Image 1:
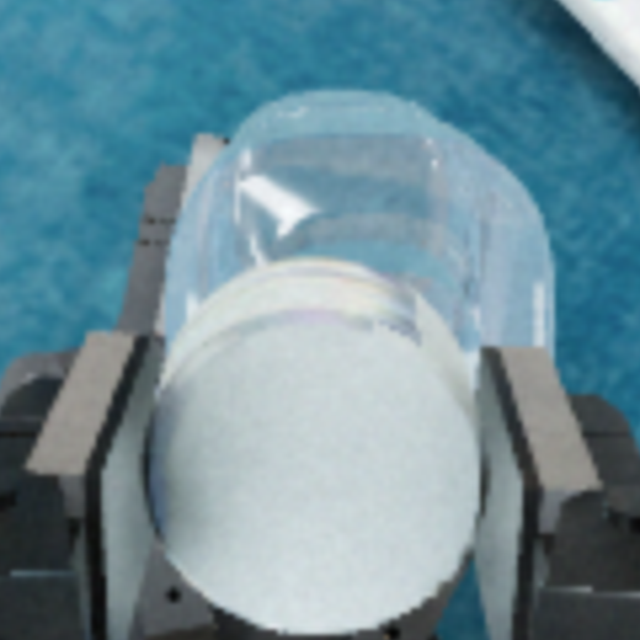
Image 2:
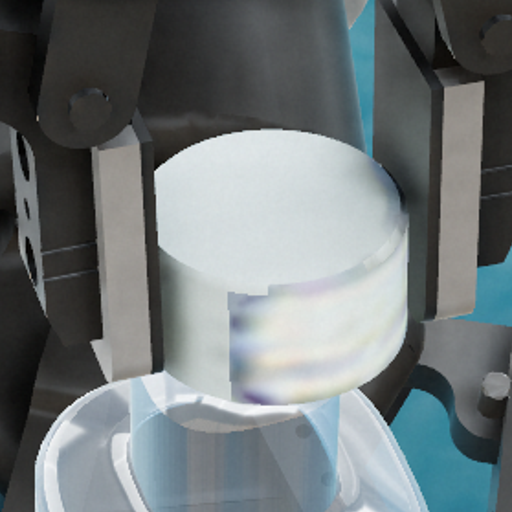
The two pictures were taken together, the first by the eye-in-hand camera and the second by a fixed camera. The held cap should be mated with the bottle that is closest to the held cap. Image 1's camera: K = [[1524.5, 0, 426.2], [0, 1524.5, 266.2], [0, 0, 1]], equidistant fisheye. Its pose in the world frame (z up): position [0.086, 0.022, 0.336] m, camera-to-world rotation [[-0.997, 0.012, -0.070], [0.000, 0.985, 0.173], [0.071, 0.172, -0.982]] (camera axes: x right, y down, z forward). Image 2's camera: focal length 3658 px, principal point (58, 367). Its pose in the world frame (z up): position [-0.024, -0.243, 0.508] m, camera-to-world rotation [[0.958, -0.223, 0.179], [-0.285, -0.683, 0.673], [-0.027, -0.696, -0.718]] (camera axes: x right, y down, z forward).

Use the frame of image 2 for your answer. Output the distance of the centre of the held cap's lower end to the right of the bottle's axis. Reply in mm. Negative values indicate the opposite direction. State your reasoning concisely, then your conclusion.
Leading end at (272, 320), bottle at (234, 351)
Gap along the axis ≈ 2.3 mm
Pushed straight on, it lands at (272, 333)
Its miss has a component of 37.5 px right
Scale that way ≈ 7.89 px/mm
Offset = 37.5 / 7.89 = 4.8 mm
Final answer: 4.8
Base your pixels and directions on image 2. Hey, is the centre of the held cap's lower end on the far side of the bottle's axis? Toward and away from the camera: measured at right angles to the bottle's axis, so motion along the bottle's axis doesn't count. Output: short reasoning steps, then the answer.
Image 2: leading end at (272, 320), bottle at (234, 351)
Image 1: leading end at (316, 412), bottle at (368, 390)
Let g be the gap along the axis, d the offset away from image 2's camera, and s the offset to the right in image 2
s ≈ 4.8 mm
In image 2 it looks 4.0 mm out along the axis: 0.7 g + 0.72 d - 0.01 s = 4.0
In image 1 it looks 1.5 mm out along the axis: 0.25 g + 0.87 d - 0.43 s = 1.5
Solving: g = 2.2 mm, d = 3.5 mm
Final answer: Yes
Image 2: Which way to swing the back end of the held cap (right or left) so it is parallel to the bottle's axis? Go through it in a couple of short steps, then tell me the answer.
Leading end at (272, 320)
10 mm back along its center line: (271, 257)
If it were straight, that would be at (274, 263)
The difference has a component of 2.9 px left
At about 8.02 px/mm, that's 2.9 / 8.02 = 0.4 mm
Its back end leans asin(0.4 / 10) = 2° that way, so its leading end points right
Final answer: Right
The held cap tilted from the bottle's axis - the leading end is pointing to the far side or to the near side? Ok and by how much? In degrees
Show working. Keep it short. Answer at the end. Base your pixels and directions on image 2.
Leading end at (272, 320)
10 mm back along its center line: (271, 257)
If it were straight, that would be at (274, 263)
The difference has a component of 7.1 px to the far side
At about 5.59 px/mm, that's 7.1 / 5.59 = 1.3 mm
Its back end leans asin(1.3 / 10) = 7° that way, so its leading end points to the near side
Final answer: 7° to the near side
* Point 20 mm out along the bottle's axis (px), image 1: (375, 444)
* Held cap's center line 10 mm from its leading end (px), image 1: (316, 451)
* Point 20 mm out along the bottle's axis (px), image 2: (236, 238)
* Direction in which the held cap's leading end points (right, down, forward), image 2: [0.06, 0.78, 0.62]
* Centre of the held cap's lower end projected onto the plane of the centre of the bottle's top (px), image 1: (316, 406)
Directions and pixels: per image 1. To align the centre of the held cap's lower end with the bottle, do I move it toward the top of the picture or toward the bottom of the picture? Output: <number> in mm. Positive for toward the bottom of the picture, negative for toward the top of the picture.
-1.6
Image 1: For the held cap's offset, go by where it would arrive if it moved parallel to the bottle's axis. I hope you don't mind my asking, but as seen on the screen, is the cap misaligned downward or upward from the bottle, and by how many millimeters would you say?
Downward, 1.6 mm
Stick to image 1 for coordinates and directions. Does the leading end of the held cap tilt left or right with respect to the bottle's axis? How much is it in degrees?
0°
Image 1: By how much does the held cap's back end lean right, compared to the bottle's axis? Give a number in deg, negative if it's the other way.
0
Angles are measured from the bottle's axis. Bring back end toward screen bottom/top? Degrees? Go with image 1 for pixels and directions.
Toward screen top, 8°
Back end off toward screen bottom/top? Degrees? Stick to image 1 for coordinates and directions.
Toward screen bottom, 8°
